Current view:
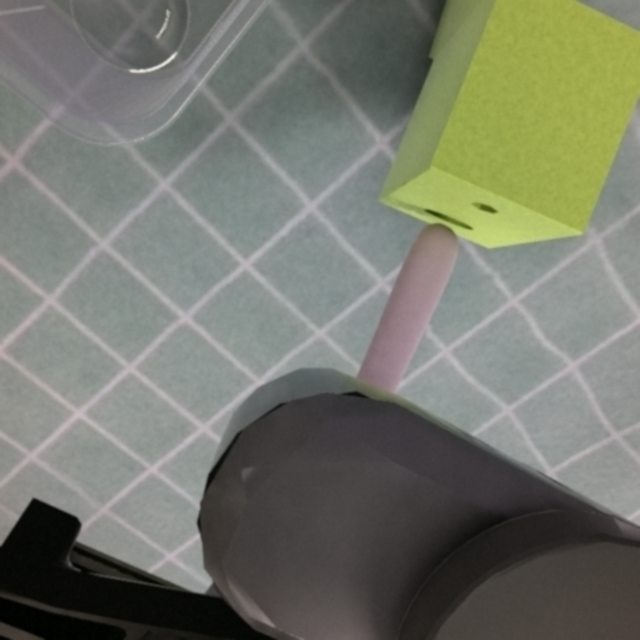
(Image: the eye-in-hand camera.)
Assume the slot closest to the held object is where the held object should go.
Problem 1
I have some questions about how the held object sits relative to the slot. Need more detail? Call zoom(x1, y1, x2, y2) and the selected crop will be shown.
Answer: zoom(300, 150, 540, 390)
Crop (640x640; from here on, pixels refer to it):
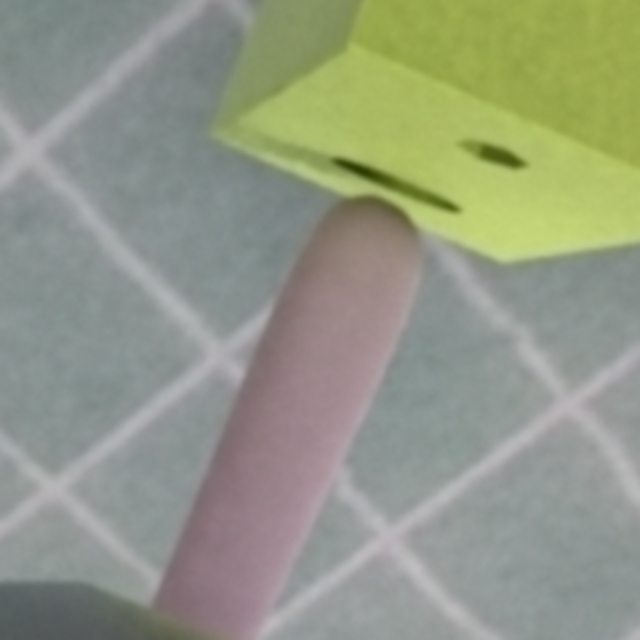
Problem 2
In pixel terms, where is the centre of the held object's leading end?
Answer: [389, 202]
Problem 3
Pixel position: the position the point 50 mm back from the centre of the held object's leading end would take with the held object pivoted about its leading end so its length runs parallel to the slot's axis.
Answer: [245, 562]
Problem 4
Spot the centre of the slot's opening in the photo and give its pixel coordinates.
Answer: [396, 185]
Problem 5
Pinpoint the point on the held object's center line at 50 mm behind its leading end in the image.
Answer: [230, 547]
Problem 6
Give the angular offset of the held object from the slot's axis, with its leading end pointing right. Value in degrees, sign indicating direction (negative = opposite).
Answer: 3
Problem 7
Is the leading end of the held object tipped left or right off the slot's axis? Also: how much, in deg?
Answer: right, 3°
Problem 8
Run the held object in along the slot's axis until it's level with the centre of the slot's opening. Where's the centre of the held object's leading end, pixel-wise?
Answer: [396, 184]
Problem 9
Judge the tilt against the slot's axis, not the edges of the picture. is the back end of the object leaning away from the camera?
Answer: no
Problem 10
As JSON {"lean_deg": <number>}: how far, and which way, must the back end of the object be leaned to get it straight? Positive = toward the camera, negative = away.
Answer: {"lean_deg": -13}
